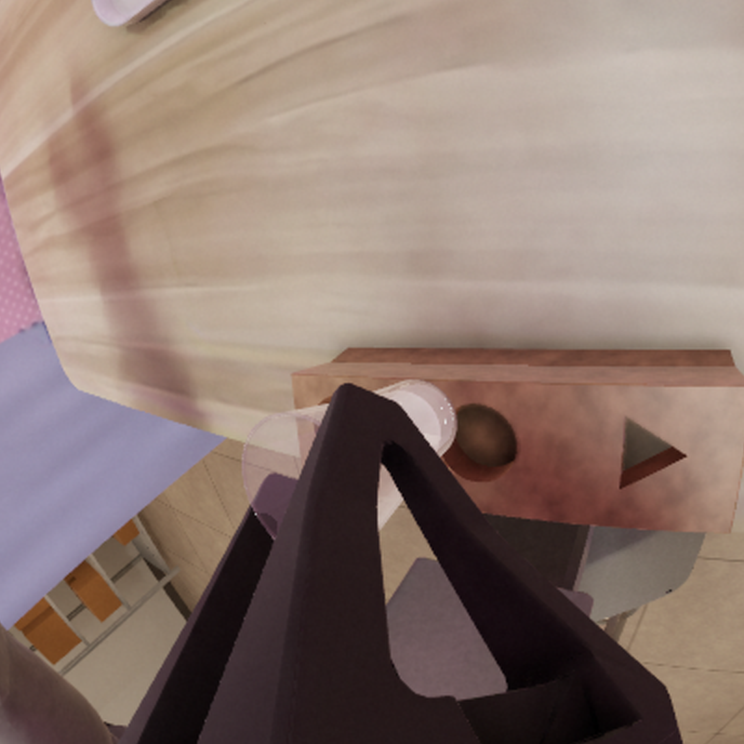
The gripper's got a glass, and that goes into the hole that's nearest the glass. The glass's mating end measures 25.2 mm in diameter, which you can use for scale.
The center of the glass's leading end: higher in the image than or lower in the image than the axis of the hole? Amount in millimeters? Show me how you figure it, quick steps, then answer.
Leading end at [420, 418], hole at [476, 444]
Gap along the axis ≈ 26.7 mm
Pushed straight in, it lands at [454, 396]
Its miss has a component of 43.5 px toward the top of the picture
Scale that way ≈ 2.8 px/mm
Offset = 43.5 / 2.8 = 15.5 mm
So: 15.5 mm higher

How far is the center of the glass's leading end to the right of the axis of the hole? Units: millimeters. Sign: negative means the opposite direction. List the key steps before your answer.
Leading end at [420, 418], hole at [476, 444]
Gap along the axis ≈ 26.7 mm
Pushed straight in, it lands at [454, 396]
Its miss has a component of 24.9 px to the left
Scale that way ≈ 2.79 px/mm
Offset = 24.9 / 2.79 = 8.9 mm
So: -8.9
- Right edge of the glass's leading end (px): [458, 425]
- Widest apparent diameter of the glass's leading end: 82 px
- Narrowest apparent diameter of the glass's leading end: 71 px
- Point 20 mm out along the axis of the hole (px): [454, 465]
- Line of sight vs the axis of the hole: 28°
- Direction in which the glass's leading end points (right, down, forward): [0.52, -0.14, 0.84]
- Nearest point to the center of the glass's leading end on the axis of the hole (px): [445, 473]
